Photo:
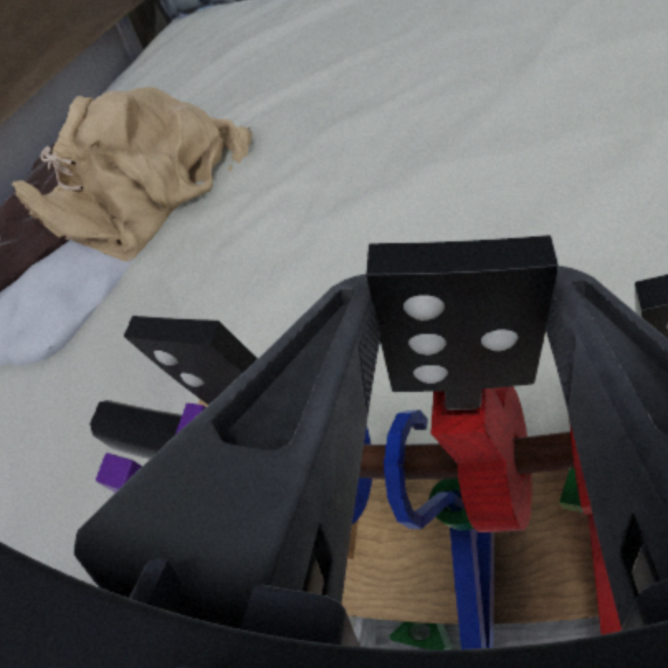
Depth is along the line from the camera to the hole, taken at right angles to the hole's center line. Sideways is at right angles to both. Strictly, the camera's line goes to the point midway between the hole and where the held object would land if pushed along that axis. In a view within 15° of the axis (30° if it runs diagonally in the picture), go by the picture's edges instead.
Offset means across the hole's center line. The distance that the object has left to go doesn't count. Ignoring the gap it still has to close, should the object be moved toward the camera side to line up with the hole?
No
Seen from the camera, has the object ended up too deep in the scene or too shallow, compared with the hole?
Too shallow
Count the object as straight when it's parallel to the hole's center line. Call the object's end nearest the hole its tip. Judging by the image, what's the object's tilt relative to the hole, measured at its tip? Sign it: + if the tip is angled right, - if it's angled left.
-12°
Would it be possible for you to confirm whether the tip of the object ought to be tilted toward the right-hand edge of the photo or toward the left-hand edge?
It ought to be tilted toward the right-hand edge.
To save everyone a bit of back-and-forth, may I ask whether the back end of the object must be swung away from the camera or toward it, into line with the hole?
Away
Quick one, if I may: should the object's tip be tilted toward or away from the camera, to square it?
Toward
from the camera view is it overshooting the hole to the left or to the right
to the right
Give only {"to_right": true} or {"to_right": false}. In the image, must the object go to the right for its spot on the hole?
{"to_right": false}
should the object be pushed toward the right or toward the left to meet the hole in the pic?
toward the left
